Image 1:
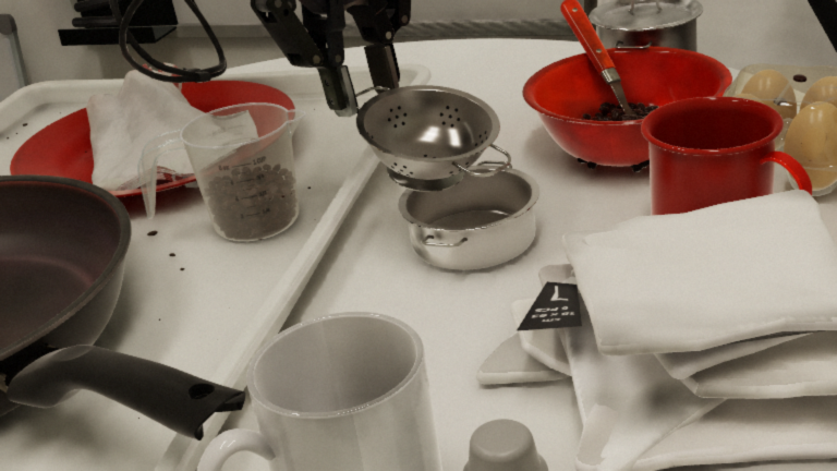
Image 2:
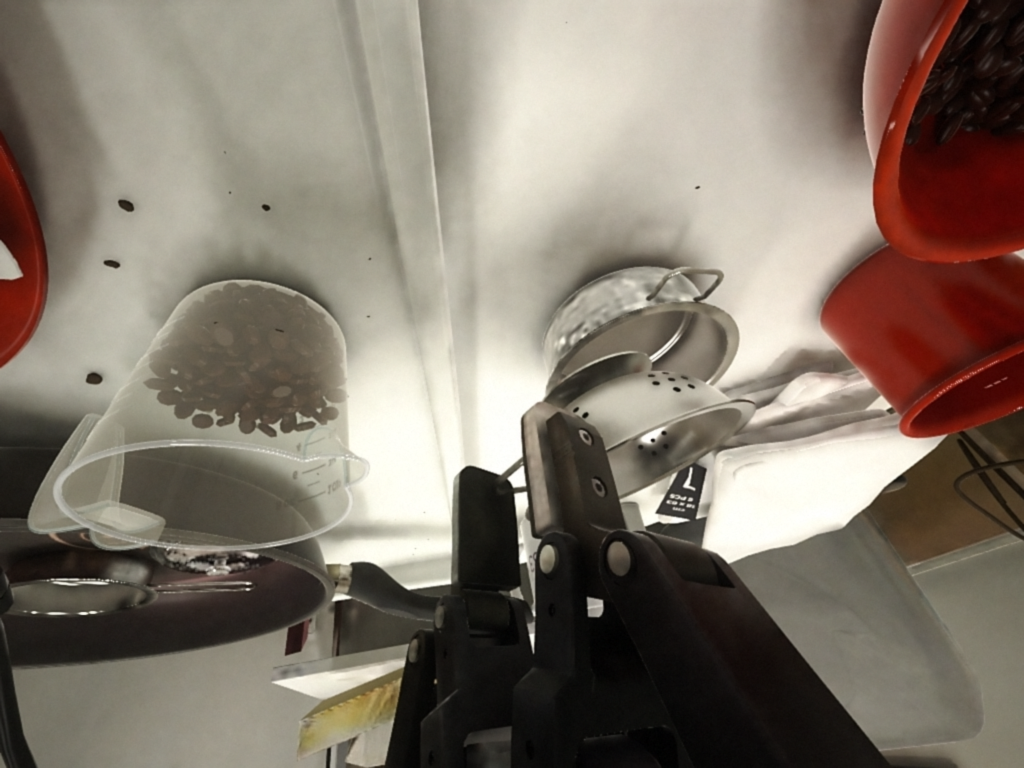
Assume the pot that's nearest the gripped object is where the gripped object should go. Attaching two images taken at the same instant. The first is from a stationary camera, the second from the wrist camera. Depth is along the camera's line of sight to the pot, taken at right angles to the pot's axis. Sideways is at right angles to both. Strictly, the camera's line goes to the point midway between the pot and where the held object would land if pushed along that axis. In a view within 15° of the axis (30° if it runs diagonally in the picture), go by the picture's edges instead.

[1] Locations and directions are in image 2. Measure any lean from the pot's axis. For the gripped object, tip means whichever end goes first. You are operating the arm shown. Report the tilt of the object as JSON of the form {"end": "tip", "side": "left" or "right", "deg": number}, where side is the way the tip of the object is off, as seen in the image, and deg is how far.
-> {"end": "tip", "side": "left", "deg": 7}

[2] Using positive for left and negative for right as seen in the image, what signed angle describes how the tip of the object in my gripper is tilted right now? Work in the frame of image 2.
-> 7°
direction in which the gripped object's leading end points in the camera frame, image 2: [-0.37, -0.80, 0.47]
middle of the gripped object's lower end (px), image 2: [594, 390]
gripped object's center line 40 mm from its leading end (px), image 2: [638, 469]
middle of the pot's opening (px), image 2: [640, 378]

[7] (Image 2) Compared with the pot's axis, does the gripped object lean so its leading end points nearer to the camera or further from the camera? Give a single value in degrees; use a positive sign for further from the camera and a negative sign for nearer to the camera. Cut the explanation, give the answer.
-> -12

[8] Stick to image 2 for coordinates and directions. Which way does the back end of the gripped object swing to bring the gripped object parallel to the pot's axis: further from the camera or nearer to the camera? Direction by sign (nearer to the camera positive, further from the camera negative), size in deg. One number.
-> 12

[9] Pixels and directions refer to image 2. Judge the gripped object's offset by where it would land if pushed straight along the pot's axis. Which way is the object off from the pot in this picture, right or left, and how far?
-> Left, 22.5 mm
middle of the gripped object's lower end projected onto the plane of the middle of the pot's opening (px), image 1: [428, 187]
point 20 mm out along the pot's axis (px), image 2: [655, 409]
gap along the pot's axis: 0.0146 m
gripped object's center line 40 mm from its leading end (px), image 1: [428, 121]
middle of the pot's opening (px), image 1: [468, 195]
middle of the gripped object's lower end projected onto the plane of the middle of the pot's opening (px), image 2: [585, 366]
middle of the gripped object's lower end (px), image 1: [425, 169]
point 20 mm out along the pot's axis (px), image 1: [465, 170]

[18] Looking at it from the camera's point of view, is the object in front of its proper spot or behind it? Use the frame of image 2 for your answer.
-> front

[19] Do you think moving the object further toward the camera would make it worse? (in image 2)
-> Yes

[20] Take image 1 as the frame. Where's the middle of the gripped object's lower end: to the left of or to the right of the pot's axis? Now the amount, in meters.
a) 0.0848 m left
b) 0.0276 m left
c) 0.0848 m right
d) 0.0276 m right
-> b
